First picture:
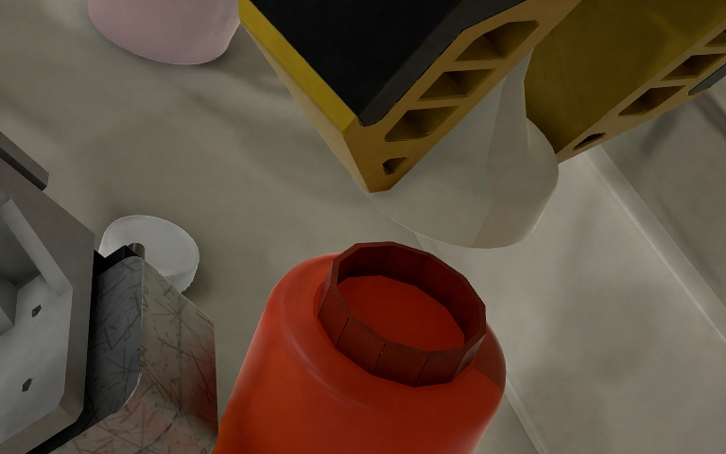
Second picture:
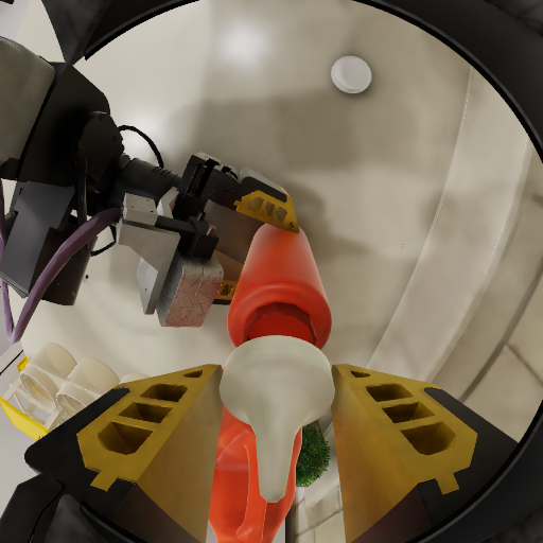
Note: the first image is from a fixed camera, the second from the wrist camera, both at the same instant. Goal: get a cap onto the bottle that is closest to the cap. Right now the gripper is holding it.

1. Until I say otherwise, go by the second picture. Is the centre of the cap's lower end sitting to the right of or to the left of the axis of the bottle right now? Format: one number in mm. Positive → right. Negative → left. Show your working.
Leading end at (277, 375), bottle at (279, 343)
Gap along the axis ≈ 26.0 mm
Pushed straight on, it lands at (278, 335)
Its miss has a component of 1.3 px left
Scale that way ≈ 2.17 px/mm
Offset = 1.3 / 2.17 = 0.6 mm
Final answer: -0.6
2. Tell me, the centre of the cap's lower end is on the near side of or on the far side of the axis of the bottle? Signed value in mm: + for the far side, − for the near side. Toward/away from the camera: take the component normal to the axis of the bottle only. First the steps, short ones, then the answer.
The second picture: leading end at (277, 375), bottle at (279, 343)
The first picture: leading end at (441, 184), bottle at (409, 295)
Let g be the gap along the axis, d the offset away from the second picture's camera, and s the offset to the right in the second picture
s ≈ -0.6 mm
In the second picture it looks 12.5 mm out along the axis: 0.62 g + 0.79 d = 12.5
In the first picture it looks 22.2 mm out along the axis: 0.8 g - 0.35 d + 0.48 s = 22.2
Solving: g = 26.1 mm, d = -4.6 mm
Final answer: -4.6
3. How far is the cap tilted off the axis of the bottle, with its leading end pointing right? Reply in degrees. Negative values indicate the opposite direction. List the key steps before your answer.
Leading end at (277, 375)
30 mm back along its center line: (274, 442)
If it were straight, that would be at (276, 443)
The difference has a component of 1.7 px left
At about 3.36 px/mm, that's 1.7 / 3.36 = 0.5 mm
Its back end leans asin(0.5 / 30) = 1° that way, so its leading end points right
Final answer: 1
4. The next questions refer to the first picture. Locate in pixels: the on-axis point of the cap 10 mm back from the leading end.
(459, 143)
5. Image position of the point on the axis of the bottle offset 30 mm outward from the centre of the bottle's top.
(464, 182)
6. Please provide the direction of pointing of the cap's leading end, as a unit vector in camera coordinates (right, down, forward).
[-0.31, 0.76, 0.57]
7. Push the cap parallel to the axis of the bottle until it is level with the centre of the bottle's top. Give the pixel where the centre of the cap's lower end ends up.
(395, 281)
